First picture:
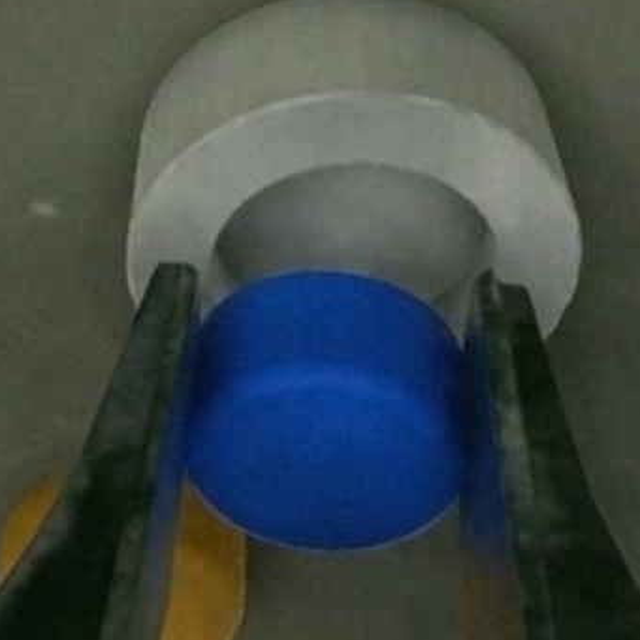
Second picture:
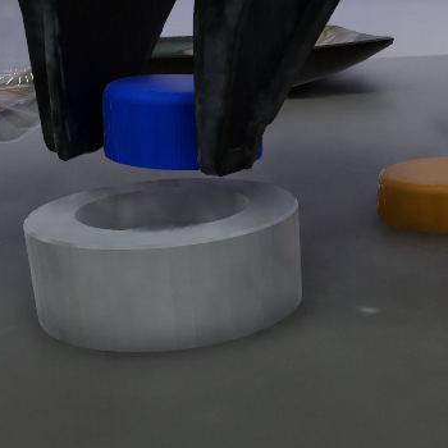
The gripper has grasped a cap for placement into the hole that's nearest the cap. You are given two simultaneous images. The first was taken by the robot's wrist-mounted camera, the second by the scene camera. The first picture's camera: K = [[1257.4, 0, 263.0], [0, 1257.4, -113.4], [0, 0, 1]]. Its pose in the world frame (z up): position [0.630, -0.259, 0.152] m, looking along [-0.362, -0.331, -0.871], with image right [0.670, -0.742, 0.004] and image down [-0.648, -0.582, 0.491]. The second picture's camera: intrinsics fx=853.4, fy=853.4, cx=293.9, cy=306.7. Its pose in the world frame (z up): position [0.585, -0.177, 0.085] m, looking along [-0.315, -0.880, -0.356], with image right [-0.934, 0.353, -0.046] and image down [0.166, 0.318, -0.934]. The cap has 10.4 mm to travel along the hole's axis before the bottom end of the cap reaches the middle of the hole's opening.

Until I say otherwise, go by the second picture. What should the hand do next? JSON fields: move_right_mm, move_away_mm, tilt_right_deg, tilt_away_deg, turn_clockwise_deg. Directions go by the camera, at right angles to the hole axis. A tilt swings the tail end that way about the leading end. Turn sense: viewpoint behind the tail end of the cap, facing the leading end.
{"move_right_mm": -5.3, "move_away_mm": -1.1, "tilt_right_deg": -4, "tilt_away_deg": 2, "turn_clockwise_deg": 0}
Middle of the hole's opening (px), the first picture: (353, 273)
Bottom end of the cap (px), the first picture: (326, 367)
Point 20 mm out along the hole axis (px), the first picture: (366, 416)
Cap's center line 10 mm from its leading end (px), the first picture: (324, 445)
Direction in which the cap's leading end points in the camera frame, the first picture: [0.07, -0.50, 0.86]
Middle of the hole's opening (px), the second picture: (163, 206)
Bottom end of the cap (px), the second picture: (184, 152)
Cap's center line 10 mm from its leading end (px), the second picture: (183, 101)
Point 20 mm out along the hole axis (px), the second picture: (152, 105)
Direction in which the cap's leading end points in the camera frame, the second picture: [-0.03, 0.93, 0.37]
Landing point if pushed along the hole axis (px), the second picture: (188, 203)
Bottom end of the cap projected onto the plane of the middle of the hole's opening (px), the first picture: (322, 296)

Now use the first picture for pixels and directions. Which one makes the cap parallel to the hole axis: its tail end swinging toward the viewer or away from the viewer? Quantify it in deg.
1 degree toward
